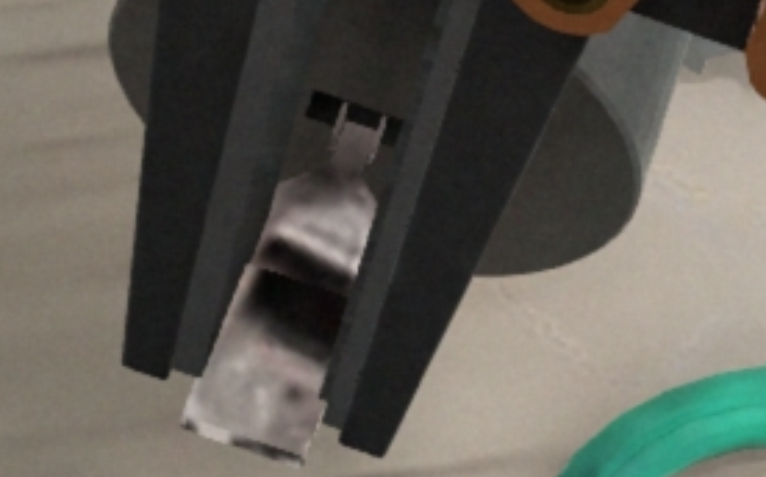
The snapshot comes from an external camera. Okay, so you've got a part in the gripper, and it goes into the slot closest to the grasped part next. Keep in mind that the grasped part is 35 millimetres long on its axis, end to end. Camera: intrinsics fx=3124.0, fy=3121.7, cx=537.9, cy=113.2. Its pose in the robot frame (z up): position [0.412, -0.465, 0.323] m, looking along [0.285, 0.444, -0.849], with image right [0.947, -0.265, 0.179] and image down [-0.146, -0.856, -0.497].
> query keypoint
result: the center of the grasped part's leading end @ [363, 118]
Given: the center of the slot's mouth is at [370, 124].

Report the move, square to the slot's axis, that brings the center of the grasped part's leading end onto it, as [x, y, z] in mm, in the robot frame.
[0.6, -0.4, -3.9]
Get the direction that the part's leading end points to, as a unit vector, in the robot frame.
[0.52, 0.84, 0.12]
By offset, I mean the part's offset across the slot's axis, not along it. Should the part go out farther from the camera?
Yes
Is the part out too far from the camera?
No
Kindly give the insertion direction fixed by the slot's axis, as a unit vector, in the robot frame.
[0.53, 0.85, 0.00]
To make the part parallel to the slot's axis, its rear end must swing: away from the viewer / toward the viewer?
Toward
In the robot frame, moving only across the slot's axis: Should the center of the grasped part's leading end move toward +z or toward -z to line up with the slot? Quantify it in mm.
-z, 3.9 mm
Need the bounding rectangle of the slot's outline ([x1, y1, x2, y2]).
[303, 87, 437, 160]
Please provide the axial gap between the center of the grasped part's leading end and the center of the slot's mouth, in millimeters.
1.9 mm
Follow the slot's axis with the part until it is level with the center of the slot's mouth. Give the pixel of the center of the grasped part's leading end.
[369, 102]
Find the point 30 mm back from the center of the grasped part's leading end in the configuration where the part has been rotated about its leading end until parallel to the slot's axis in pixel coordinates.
[264, 378]
